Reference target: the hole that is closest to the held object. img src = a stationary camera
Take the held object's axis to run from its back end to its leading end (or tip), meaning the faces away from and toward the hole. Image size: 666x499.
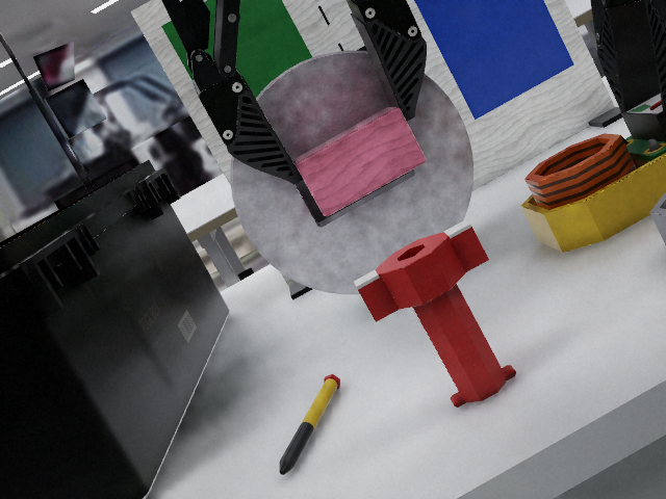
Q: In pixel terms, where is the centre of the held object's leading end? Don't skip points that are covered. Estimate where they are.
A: (354, 158)
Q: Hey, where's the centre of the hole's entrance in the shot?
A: (353, 175)
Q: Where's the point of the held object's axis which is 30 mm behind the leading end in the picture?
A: (361, 162)
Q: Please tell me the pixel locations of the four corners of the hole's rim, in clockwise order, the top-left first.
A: (289, 176), (388, 121), (416, 174), (319, 228)
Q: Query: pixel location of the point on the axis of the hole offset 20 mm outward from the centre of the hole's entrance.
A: (357, 178)
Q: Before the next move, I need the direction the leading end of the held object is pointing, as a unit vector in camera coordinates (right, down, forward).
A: [-0.09, -0.16, 0.98]
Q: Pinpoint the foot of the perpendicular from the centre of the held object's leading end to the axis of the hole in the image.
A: (354, 176)
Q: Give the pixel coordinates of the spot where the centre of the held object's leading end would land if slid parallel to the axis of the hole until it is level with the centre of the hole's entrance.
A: (354, 158)
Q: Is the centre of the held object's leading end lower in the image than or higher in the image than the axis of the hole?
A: Higher
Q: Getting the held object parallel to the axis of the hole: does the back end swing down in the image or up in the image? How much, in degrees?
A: Down, 1 degree
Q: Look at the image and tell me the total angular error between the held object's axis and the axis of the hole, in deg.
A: 1 degree
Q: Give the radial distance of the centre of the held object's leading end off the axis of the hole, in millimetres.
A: 10.2 mm
